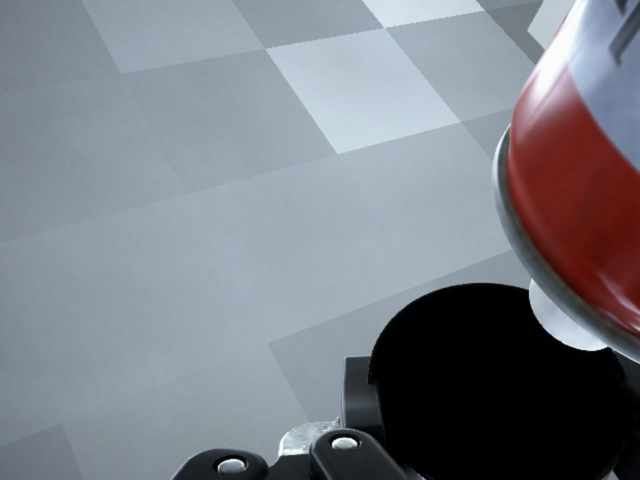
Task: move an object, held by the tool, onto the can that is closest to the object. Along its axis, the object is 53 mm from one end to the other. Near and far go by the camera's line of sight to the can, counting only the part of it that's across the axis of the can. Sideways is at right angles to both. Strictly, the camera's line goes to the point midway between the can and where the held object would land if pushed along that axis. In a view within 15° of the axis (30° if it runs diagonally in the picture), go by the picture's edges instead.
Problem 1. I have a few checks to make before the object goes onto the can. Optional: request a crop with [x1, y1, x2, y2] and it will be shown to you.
[280, 120, 640, 480]
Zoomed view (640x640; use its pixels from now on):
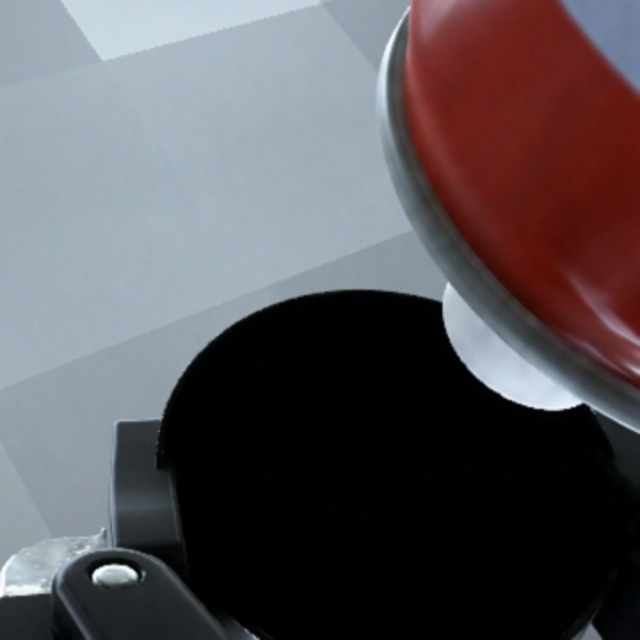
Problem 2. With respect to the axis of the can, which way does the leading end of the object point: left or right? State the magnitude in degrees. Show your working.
Leading end at x=385, y=464
30 mm back along its center line: x=355, y=587
If it were straight, that would be at x=290, y=561
The difference has a component of 64.8 px right
At about 7.97 px/mm, that's 64.8 / 7.97 = 8.1 mm
Its back end leans asin(8.1 / 30) = 16° that way, so its leading end points left
Answer: Left, 16°
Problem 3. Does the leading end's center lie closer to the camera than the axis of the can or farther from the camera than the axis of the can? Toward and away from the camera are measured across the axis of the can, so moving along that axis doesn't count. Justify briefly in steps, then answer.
Leading end at x=385, y=464, can at x=520, y=335
Gap along the axis ≈ 31.4 mm
Pushed straight on, it lands at x=523, y=322
Its miss has a component of 10.8 px farther from the camera
Scale that way ≈ 7.51 px/mm
Offset = 10.8 / 7.51 = 1.4 mm
Answer: Farther
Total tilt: 17°
